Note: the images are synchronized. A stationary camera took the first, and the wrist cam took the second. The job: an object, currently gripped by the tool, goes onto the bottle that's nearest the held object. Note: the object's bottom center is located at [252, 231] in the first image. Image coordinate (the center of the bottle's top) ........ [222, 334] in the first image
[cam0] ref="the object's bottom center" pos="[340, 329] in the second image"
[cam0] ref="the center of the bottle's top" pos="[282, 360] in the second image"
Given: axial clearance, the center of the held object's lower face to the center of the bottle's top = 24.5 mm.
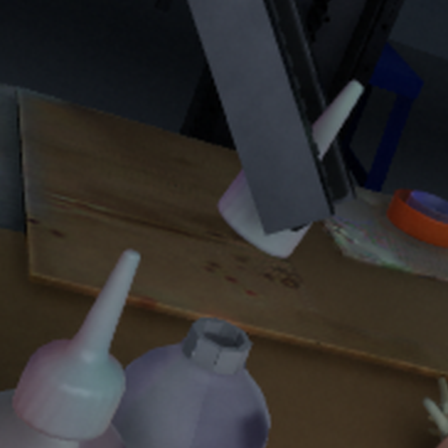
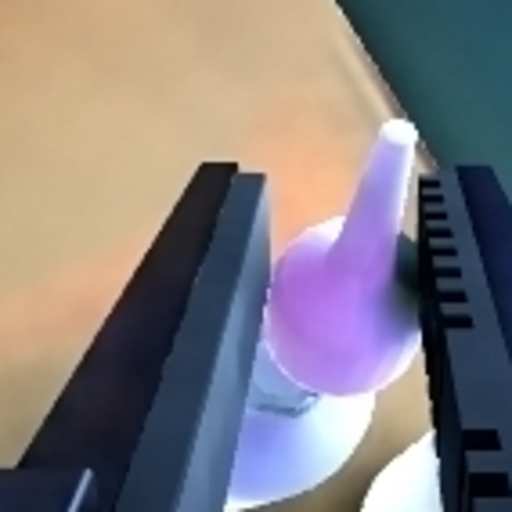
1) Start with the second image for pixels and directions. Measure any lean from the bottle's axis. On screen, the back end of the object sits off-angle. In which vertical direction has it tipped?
Up
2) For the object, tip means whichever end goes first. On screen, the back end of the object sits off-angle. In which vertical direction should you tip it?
Down
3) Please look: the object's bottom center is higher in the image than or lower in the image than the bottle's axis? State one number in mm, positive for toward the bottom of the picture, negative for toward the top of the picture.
1.5
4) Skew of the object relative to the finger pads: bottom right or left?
left
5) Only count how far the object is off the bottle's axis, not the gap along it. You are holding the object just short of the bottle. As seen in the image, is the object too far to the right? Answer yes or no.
Yes
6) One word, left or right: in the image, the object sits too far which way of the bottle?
right
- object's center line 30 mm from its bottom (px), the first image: [343, 105]
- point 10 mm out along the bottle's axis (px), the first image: [240, 292]
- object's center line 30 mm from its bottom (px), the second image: [384, 165]
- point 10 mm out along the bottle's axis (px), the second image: [288, 343]
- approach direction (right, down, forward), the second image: [-0.19, 0.30, 0.93]
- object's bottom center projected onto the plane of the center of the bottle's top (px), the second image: [316, 373]
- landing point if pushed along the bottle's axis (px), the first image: [208, 338]
